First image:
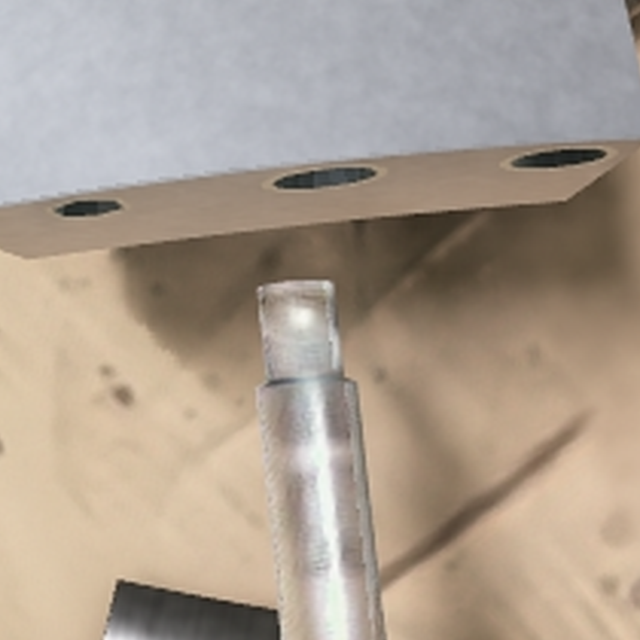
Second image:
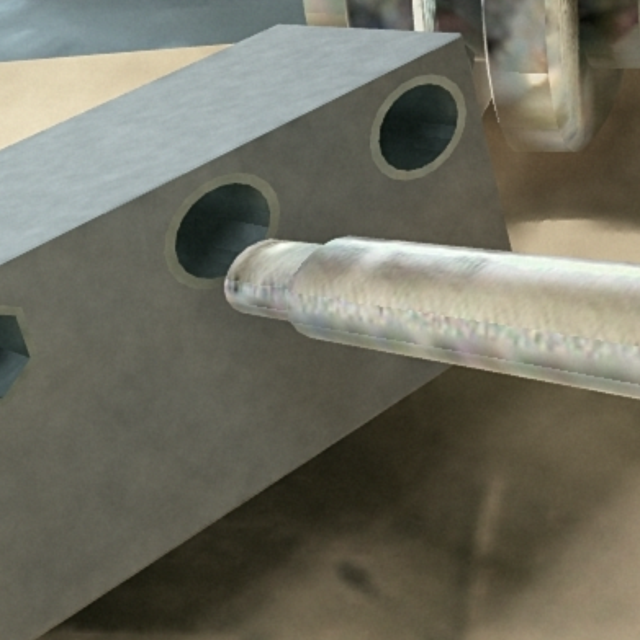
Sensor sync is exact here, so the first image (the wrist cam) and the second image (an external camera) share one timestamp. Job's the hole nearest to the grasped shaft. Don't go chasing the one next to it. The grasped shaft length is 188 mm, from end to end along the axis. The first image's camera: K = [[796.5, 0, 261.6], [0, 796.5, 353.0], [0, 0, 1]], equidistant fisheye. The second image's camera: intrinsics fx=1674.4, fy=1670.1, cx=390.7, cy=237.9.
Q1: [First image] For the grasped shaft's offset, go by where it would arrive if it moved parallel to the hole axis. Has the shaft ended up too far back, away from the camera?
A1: Yes

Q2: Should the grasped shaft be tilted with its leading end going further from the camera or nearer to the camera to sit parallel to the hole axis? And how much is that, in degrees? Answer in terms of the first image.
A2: 4° nearer

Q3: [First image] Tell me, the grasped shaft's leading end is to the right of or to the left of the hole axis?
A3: Left

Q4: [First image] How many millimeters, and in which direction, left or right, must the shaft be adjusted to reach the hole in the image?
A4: 7 mm, right

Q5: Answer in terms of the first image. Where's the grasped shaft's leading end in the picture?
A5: (295, 284)

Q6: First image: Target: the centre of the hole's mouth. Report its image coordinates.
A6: (325, 178)

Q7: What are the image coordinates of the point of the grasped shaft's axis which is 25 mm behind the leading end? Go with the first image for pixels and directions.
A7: (312, 438)

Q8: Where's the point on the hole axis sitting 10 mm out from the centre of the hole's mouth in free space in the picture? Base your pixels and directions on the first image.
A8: (331, 238)

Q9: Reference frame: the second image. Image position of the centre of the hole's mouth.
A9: (223, 230)

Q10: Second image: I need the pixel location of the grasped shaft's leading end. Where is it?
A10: (261, 275)

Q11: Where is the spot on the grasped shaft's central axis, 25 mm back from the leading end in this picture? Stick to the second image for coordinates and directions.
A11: (382, 292)

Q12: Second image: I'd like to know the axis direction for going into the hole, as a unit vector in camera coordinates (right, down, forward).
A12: [-0.66, -0.13, 0.74]

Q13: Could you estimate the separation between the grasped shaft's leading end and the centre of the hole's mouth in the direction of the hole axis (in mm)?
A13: 17

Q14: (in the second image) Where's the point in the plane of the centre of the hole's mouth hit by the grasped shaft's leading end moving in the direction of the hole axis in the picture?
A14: (189, 259)

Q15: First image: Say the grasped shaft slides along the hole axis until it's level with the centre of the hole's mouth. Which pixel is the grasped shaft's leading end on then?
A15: (284, 185)
